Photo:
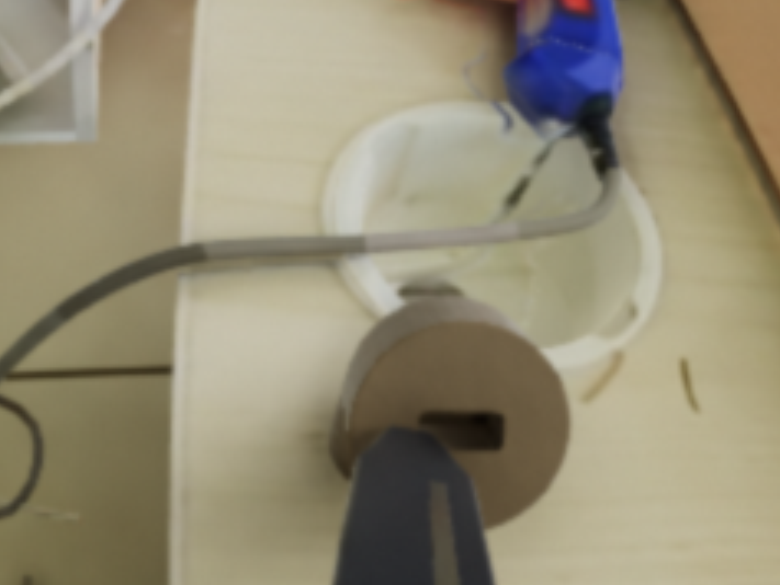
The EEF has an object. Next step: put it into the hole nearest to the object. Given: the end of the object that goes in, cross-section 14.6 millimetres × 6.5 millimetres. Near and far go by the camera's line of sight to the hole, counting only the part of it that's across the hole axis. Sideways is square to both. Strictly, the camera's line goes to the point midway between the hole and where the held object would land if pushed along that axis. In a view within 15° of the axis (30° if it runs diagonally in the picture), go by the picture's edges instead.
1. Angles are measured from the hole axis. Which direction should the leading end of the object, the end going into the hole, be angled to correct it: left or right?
left
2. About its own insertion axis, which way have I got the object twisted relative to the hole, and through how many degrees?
Clockwise, through 10 degrees.
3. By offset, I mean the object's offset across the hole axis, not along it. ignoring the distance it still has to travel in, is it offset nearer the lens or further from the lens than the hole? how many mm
nearer the lens, 3.5 mm
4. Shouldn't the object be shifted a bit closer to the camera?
No
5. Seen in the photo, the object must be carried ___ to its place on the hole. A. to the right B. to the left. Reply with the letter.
A
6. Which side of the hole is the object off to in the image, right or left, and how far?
Left, 8.6 mm
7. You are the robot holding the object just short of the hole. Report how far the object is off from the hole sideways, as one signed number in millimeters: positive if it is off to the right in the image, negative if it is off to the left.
-8.6 mm
